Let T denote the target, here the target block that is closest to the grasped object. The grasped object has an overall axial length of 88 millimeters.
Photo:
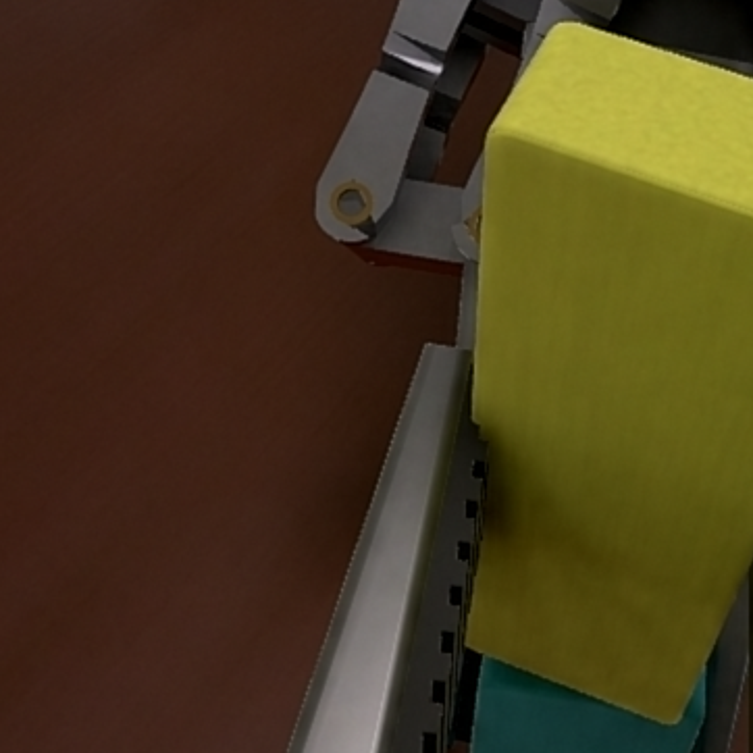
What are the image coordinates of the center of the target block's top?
(597, 648)
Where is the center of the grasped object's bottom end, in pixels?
(584, 640)
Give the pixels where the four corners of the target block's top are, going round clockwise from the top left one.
(496, 583), (707, 614), (704, 717), (479, 685)
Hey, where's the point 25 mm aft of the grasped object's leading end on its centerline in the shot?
(606, 548)
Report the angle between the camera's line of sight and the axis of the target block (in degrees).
29.7
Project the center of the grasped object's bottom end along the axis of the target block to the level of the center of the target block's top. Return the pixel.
(582, 647)
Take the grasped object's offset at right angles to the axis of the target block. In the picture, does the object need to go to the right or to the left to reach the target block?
It needs to go to the right.
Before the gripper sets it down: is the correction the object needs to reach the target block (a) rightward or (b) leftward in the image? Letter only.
a
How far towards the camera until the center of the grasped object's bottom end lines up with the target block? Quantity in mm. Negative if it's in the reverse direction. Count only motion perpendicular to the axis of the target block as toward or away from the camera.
-0.4
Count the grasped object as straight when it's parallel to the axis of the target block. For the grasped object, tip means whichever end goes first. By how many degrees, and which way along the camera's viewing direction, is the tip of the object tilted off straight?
6.2° away from the camera
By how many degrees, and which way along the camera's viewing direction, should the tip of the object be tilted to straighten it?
6.2° toward the camera
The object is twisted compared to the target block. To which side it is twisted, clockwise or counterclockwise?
Clockwise
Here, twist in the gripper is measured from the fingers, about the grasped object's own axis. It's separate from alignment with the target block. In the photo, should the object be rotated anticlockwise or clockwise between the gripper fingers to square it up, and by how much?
It should be rotated 14.2° anticlockwise between the fingers.
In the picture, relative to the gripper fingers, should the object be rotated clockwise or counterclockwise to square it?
It should be rotated counterclockwise.
